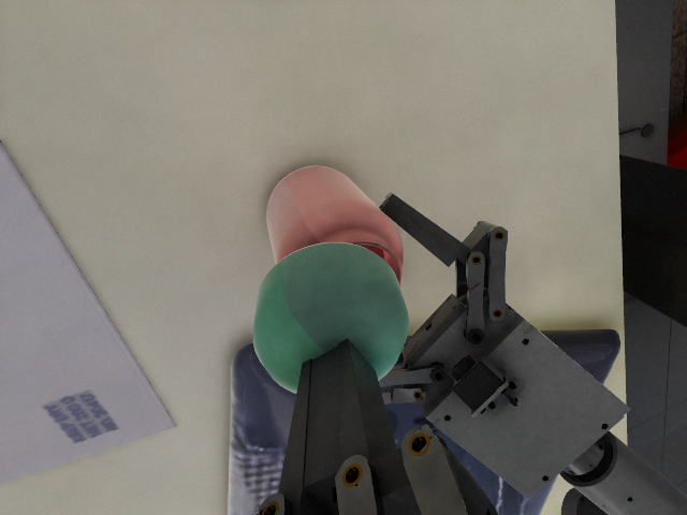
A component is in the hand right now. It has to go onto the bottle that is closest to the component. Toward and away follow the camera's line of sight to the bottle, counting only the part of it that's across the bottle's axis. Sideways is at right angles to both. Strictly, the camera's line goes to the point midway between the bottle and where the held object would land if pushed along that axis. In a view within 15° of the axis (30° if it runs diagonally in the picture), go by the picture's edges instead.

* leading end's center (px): [328, 301]
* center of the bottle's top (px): [354, 286]
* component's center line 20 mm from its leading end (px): [331, 328]
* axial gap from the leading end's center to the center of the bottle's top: 10.4 mm
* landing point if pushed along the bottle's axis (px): [324, 291]
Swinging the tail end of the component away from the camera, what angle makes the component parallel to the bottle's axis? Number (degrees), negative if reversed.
-2
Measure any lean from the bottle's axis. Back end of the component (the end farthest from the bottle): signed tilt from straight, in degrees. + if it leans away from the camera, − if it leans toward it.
2°
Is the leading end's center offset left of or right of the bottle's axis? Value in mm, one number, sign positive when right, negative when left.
-16.0
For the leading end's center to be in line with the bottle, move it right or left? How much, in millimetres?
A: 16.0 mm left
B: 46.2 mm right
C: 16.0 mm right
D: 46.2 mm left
C
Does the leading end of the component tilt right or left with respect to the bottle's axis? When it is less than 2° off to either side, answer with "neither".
right
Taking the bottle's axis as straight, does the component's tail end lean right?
no
